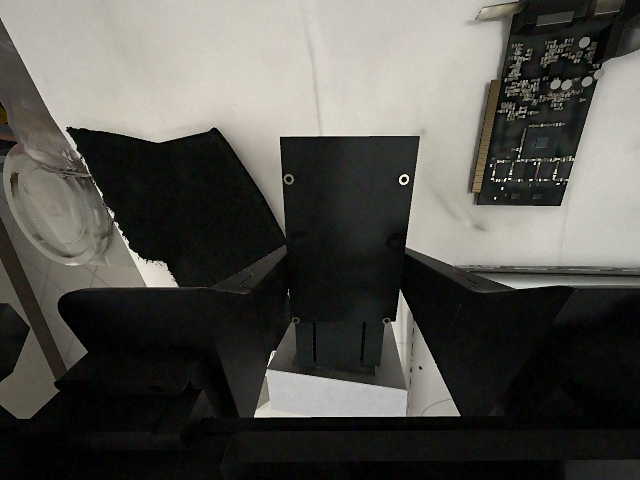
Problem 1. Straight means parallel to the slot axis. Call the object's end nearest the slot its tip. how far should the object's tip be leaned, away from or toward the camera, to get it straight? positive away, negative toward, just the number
-3.7°

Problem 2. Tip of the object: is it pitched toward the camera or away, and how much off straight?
Away, 3.7°

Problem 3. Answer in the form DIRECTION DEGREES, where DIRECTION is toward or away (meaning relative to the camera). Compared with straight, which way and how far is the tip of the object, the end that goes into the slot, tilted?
away 3.7

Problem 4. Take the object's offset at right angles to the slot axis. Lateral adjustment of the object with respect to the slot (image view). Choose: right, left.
Left

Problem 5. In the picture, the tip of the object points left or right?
left

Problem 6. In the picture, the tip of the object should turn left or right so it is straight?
right

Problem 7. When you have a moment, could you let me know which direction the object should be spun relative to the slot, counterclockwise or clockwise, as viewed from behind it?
Clockwise
